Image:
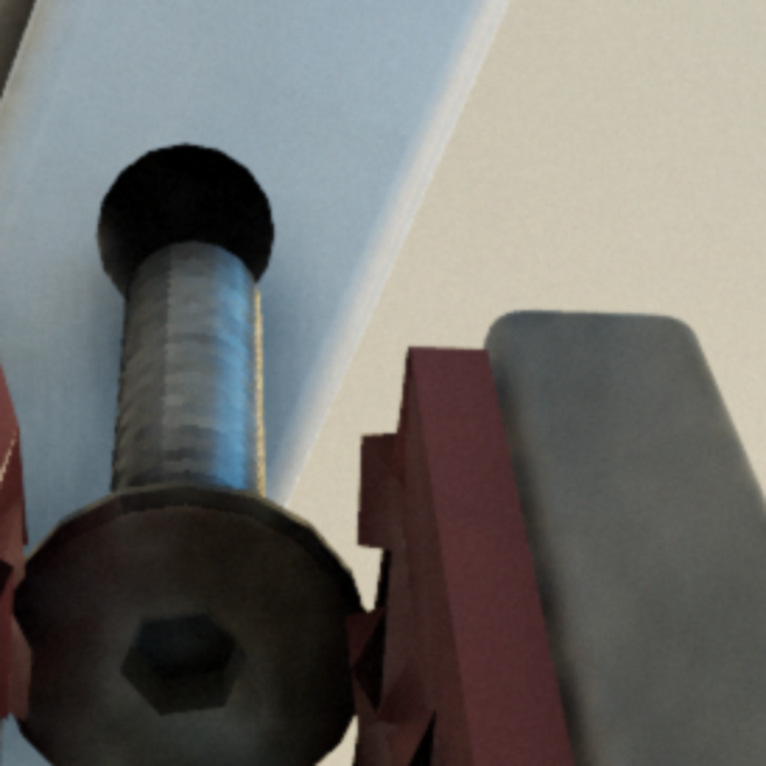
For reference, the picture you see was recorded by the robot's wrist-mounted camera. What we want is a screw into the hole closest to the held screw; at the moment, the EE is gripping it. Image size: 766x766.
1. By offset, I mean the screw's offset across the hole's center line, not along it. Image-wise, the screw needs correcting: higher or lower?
Higher
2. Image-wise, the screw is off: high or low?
Low
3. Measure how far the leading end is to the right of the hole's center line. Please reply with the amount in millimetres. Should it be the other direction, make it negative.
0.3
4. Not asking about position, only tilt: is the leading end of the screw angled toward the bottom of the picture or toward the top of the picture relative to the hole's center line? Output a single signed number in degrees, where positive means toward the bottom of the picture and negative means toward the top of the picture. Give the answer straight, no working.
-6
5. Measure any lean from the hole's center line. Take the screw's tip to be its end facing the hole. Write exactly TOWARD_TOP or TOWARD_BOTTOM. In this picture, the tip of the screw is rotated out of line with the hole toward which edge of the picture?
TOWARD_TOP
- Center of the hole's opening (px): (185, 234)
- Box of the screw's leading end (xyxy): [125, 235, 259, 363]
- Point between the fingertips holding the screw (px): (187, 611)
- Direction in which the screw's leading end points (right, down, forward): [0.03, -0.58, 0.82]
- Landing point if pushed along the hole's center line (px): (191, 276)
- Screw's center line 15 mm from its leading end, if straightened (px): (196, 438)
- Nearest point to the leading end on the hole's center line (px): (185, 257)
